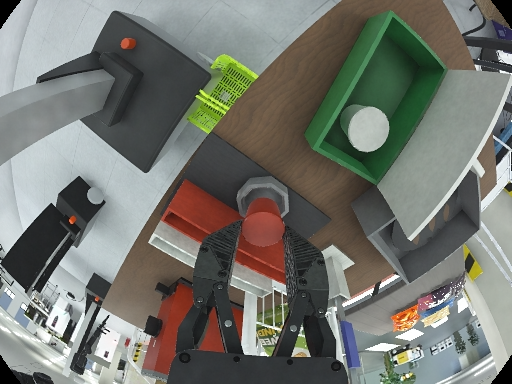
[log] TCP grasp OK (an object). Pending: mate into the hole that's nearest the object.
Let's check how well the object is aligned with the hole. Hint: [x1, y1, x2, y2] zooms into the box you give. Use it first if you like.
[210, 160, 310, 260]
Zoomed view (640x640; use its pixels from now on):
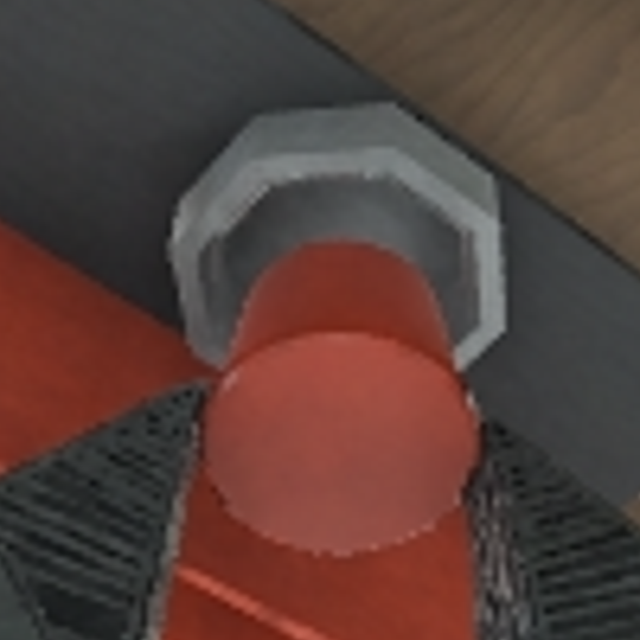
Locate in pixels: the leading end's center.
(342,324)
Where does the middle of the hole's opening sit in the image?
(341,292)
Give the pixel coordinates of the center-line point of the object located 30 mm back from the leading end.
(339,437)
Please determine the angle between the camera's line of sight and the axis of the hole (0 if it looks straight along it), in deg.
37°
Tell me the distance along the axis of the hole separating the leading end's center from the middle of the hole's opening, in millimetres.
6.5 mm
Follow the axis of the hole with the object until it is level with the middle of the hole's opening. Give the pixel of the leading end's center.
(342,300)
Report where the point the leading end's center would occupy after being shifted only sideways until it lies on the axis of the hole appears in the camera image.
(340,316)
